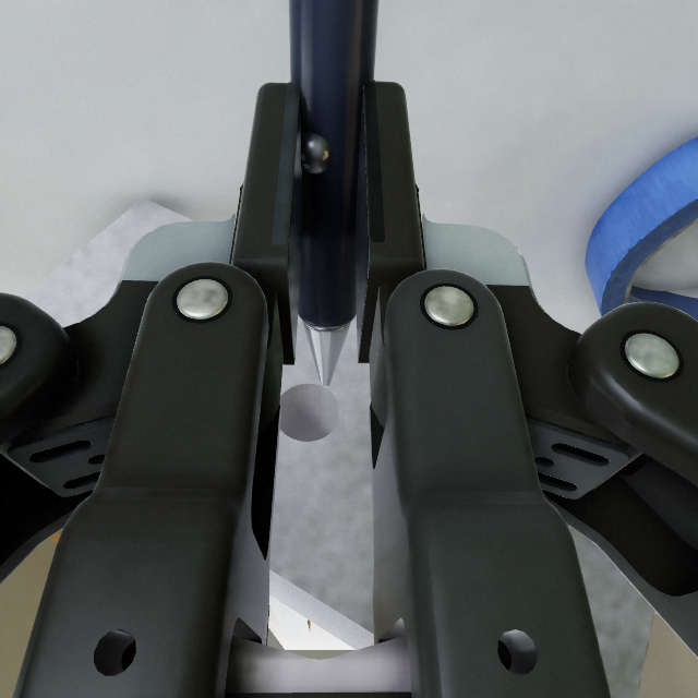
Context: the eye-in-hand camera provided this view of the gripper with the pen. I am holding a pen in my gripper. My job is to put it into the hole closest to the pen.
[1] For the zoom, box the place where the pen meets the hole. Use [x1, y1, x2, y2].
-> [60, 190, 480, 610]
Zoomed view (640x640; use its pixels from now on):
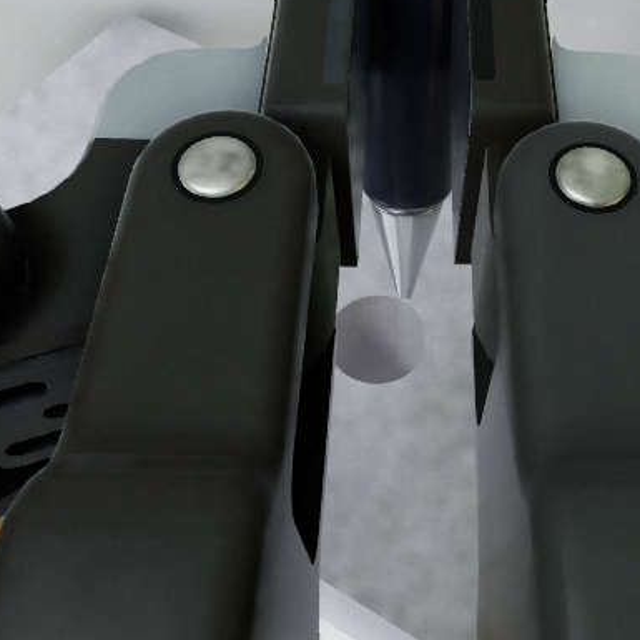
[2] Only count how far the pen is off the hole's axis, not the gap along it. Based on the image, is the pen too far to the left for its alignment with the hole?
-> No
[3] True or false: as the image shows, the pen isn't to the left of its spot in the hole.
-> True
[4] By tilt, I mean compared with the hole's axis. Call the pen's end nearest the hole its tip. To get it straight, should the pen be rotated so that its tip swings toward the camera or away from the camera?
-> Away from the camera
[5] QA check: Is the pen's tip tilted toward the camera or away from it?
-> The tip is tilted 16° toward the camera.
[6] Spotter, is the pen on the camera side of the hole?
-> Yes
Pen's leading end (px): [404, 296]
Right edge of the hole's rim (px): [427, 336]
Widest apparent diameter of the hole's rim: 100 px
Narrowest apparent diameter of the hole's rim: 88 px
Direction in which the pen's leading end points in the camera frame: [-0.04, 0.77, 0.63]
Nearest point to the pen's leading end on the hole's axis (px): [371, 245]
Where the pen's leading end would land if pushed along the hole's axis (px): [404, 383]
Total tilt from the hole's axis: 16 deg
